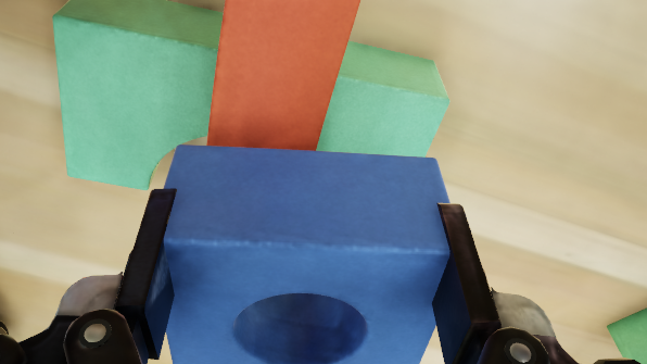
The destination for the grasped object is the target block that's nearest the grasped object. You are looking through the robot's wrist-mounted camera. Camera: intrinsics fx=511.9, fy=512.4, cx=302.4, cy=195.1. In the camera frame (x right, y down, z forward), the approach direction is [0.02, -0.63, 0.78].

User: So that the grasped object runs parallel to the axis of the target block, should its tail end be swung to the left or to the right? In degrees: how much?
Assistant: 1° left
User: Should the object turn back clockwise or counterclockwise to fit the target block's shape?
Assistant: clockwise
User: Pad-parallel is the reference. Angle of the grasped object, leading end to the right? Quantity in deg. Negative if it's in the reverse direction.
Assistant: -1
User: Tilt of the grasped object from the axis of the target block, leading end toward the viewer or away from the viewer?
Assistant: toward
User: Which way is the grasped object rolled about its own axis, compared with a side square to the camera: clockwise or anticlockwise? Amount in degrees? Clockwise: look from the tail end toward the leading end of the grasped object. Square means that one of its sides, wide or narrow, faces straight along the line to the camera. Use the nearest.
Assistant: 3° clockwise
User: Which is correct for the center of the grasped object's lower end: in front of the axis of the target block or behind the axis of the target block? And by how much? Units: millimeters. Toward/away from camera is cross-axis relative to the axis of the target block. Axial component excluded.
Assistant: 11 mm behind
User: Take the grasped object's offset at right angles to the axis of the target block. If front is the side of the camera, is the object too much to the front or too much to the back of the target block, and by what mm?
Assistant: Too much to the back, 11 mm.
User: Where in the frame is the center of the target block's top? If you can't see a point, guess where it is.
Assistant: (256, 175)
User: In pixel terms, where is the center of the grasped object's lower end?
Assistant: (300, 237)
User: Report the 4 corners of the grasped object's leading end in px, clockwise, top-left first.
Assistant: (175, 141), (438, 155), (391, 307), (195, 299)
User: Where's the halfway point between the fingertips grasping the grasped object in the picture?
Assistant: (307, 199)
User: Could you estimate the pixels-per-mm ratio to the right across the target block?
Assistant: 2.9
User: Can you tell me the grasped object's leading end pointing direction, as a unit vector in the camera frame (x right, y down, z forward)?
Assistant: [0.00, -0.68, 0.74]
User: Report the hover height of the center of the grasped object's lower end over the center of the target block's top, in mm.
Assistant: 17
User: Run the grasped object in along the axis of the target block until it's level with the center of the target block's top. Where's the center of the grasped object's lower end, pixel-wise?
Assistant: (301, 204)
